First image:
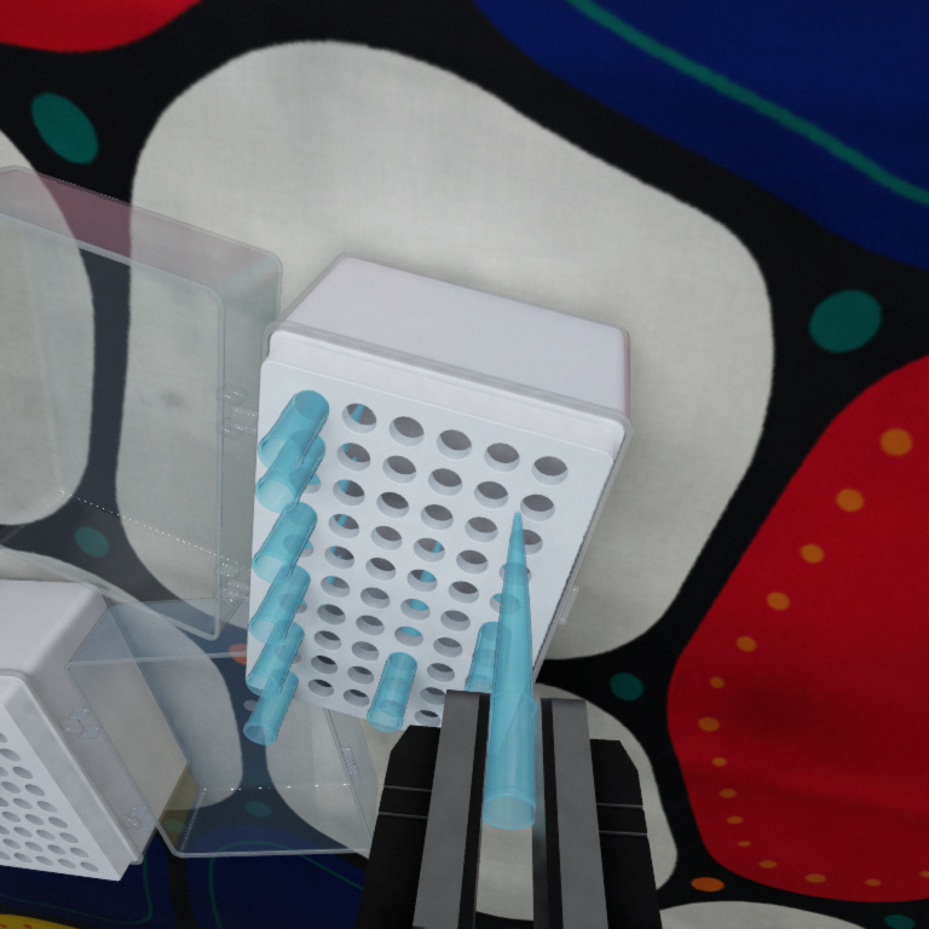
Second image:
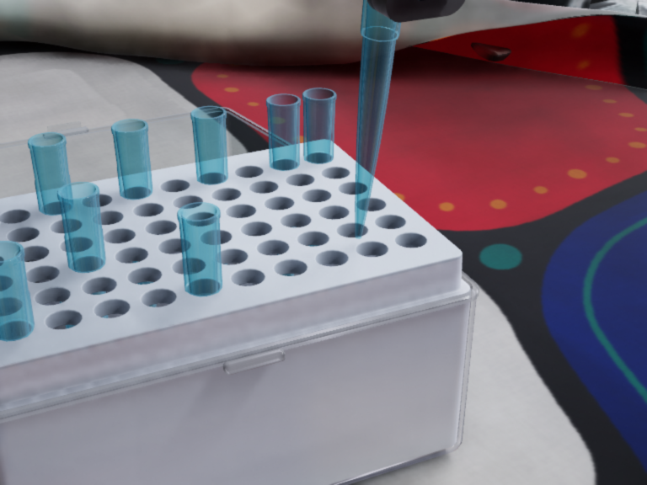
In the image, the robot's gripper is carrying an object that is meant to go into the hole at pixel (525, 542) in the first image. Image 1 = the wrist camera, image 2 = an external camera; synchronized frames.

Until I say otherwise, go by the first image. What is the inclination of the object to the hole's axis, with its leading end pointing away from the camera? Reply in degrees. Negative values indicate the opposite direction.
1

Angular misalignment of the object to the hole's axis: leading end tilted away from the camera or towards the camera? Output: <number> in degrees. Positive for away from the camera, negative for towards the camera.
1

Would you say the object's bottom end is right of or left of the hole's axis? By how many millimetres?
left, 3.0 mm

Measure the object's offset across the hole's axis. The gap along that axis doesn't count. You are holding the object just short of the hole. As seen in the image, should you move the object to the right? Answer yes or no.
Yes

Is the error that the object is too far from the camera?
No

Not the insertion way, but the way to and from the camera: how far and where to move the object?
9.2 mm farther from the camera
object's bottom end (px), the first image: [517, 514]
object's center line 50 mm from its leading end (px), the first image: [512, 697]
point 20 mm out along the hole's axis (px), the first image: [514, 604]
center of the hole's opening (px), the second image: [331, 258]
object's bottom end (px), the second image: [358, 237]
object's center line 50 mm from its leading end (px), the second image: [378, 42]
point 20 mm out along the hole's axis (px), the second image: [331, 180]
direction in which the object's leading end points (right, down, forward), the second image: [-0.07, 0.83, 0.55]
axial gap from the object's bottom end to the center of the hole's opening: 1.6 mm
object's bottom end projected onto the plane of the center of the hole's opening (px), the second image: [358, 243]
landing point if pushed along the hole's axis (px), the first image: [518, 509]
